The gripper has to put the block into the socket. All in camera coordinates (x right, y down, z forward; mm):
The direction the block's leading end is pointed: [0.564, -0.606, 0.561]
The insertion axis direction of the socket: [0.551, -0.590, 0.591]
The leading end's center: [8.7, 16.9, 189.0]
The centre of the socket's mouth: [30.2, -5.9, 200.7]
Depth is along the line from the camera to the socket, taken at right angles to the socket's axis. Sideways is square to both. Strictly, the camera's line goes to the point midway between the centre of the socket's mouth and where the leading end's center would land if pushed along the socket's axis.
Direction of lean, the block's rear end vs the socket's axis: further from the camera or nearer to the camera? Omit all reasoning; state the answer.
further
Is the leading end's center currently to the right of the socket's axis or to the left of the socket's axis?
left
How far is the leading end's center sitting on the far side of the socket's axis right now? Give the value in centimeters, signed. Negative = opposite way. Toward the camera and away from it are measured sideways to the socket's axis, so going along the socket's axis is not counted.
0.9
